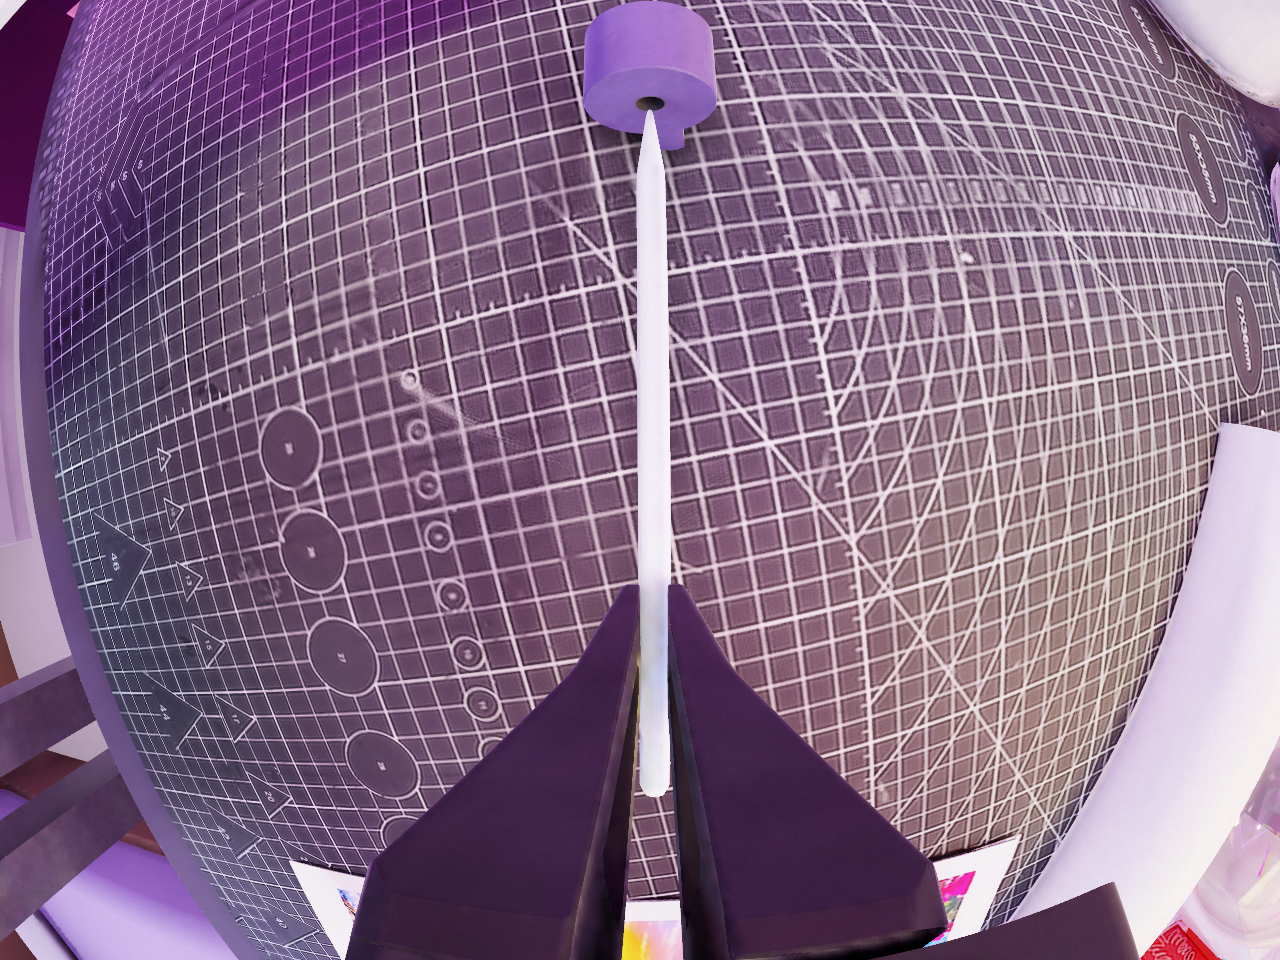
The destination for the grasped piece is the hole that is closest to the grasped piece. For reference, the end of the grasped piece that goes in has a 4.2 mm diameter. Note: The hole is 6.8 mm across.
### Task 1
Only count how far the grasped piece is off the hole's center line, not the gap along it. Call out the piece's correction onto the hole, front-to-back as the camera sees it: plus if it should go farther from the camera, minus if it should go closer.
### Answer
+1.6 mm
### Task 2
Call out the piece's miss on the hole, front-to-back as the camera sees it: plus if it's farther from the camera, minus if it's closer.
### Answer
-1.6 mm
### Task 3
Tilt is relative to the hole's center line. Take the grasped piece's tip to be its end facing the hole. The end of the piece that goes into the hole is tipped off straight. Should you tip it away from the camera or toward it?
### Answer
toward
